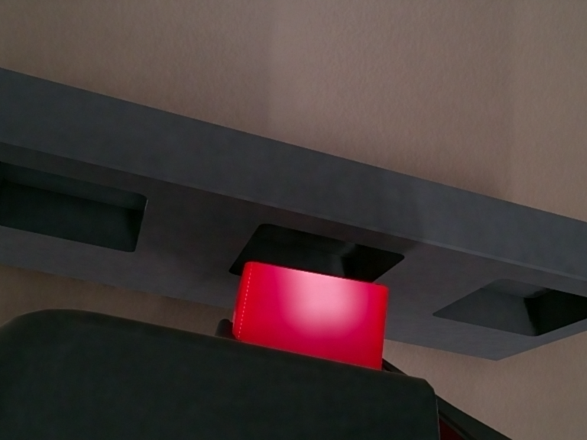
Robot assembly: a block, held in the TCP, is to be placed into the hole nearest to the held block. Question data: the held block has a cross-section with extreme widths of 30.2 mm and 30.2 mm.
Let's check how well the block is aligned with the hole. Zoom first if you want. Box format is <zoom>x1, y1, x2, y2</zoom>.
<zoom>150, 140, 440, 430</zoom>
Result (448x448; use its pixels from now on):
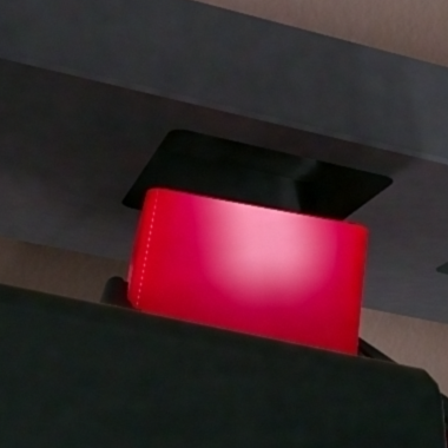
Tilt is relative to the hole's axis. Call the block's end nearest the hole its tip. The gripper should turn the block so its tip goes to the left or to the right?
So the tip goes to the left.
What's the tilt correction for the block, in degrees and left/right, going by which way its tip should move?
2° left
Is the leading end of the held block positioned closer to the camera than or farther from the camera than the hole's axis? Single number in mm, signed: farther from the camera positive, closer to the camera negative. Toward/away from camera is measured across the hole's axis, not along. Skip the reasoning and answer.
0
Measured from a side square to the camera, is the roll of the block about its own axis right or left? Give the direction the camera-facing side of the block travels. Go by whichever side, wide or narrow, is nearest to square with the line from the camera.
right
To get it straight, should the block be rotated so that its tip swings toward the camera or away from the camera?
Away from the camera
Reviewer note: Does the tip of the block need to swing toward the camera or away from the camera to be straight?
The tip needs to swing 3° away from the camera.
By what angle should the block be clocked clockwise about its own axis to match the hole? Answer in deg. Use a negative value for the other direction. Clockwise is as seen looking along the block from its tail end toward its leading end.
9
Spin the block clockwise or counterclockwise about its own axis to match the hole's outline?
clockwise
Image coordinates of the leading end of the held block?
(242,235)
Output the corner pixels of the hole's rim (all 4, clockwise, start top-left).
(172,126), (398,179), (308,245), (119,205)
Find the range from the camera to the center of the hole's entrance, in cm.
14.7 cm
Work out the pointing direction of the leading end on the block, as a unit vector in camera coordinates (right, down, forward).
[0.14, -0.91, 0.39]
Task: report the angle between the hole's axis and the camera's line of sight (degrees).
68°
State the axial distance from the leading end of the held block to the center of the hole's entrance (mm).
7 mm
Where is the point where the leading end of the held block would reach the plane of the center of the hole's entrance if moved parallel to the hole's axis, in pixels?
(246,193)
